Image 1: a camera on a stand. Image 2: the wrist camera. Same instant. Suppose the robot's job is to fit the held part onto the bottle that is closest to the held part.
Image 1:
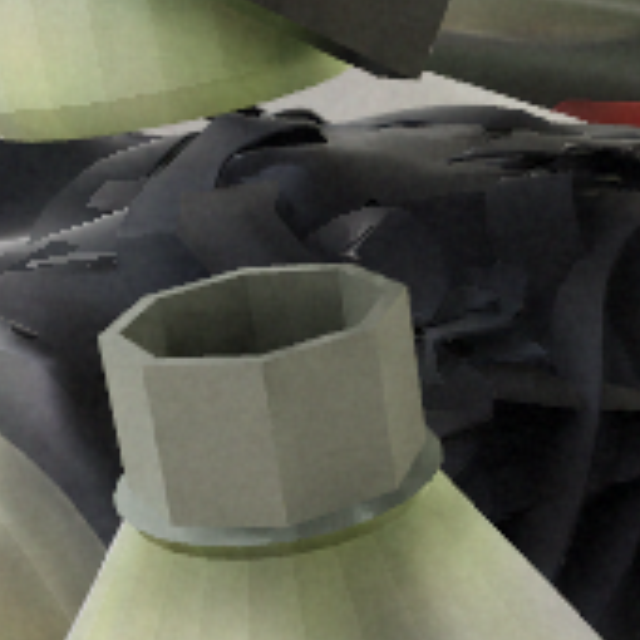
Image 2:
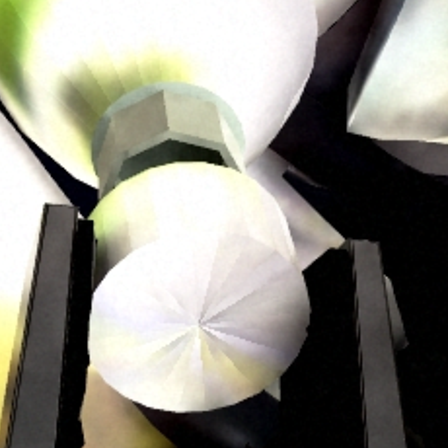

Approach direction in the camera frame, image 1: [0.15, 0.93, 0.35]
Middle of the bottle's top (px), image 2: x=174, y=195
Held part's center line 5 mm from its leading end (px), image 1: x=157, y=21
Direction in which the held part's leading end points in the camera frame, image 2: [-0.09, -0.39, 0.92]
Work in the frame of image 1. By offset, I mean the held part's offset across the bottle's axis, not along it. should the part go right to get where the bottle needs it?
yes
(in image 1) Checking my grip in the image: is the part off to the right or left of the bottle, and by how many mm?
Left, 3 mm
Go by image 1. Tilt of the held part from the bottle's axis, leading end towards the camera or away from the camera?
Towards
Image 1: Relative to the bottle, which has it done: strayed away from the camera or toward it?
toward
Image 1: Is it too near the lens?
Yes
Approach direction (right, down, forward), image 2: [-0.04, -0.39, 0.92]
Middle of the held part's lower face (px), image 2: x=181, y=243
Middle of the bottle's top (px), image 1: x=252, y=310
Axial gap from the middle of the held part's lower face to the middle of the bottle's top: 18 mm
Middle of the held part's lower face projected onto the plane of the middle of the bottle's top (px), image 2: x=172, y=171
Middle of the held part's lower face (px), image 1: x=171, y=92
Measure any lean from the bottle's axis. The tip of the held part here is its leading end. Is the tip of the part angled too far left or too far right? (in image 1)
Too far right
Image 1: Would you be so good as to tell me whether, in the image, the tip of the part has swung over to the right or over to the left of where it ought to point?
It has swung 1.8° over to the right.
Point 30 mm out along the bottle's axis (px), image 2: x=190, y=330
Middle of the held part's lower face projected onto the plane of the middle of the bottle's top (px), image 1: x=211, y=330
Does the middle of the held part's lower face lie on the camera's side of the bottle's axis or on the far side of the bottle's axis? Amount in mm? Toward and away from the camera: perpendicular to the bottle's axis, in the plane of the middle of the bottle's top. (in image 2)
4 mm to the camera's side
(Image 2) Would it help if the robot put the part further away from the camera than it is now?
Yes
